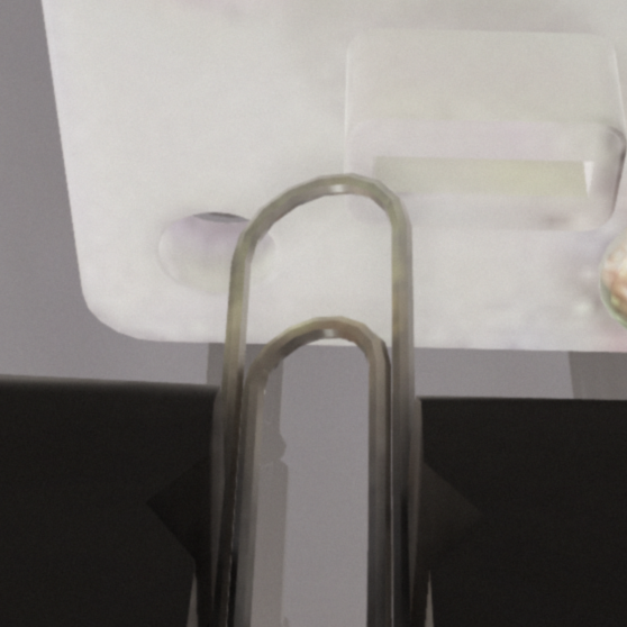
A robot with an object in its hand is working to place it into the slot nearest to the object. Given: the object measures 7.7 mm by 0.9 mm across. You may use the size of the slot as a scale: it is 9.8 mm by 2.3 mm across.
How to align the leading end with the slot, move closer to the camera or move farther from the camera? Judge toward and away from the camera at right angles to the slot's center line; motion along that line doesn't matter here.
Farther

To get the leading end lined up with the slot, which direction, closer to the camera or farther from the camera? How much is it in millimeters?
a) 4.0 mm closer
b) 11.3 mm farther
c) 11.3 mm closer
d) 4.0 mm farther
d

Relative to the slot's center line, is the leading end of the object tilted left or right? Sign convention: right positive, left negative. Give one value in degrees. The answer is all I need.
0.1

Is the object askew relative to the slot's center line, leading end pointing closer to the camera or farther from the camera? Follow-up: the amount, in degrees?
Closer, 0.4°

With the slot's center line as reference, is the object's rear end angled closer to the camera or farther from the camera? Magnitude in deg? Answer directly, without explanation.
Farther, 0.4°

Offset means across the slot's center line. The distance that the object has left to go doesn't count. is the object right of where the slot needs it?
no

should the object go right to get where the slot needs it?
yes

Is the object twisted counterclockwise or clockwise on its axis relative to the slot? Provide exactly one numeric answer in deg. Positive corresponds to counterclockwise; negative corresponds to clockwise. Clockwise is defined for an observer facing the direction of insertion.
19.9

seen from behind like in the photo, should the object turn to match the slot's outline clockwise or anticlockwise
clockwise
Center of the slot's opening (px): (483, 179)
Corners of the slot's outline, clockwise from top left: (375, 158), (593, 163), (587, 199), (373, 193)
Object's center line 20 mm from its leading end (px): (309, 603)
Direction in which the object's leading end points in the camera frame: [0.01, -0.74, 0.67]
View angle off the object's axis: 46.0°
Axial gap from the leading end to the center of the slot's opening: 3.7 mm
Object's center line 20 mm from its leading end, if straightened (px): (310, 601)
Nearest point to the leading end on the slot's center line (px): (486, 240)
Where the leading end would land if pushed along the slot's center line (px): (324, 116)
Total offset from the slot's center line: 8.0 mm
